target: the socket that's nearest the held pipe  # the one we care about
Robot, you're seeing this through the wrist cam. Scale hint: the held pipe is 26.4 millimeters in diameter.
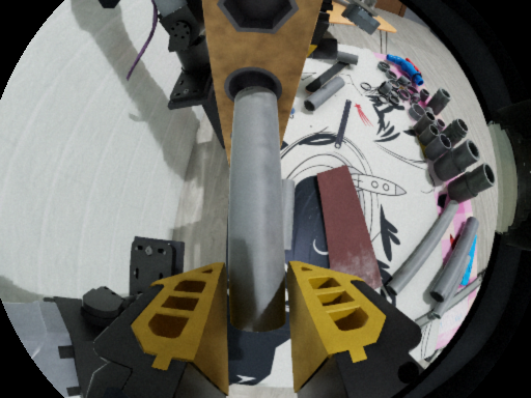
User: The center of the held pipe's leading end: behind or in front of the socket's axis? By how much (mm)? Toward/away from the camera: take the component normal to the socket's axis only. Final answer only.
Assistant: Behind, 5.0 mm
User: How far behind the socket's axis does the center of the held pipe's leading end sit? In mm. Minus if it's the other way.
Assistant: 5.0
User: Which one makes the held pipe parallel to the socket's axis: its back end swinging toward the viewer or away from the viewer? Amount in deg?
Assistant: Toward, 1 degree
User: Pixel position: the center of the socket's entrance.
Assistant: (252, 89)
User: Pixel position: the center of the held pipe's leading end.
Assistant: (255, 100)
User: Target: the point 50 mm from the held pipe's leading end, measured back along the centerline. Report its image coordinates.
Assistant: (255, 172)
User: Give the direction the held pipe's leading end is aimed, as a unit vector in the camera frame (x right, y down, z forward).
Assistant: [-0.02, -0.97, 0.25]
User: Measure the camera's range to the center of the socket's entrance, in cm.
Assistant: 12.8 cm
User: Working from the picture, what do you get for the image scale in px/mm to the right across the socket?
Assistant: 1.6
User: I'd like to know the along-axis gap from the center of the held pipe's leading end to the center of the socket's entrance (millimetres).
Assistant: 4.8 mm
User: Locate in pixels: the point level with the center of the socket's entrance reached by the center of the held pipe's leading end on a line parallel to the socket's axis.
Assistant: (256, 95)
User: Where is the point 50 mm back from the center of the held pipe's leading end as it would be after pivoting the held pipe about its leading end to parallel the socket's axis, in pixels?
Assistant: (246, 170)
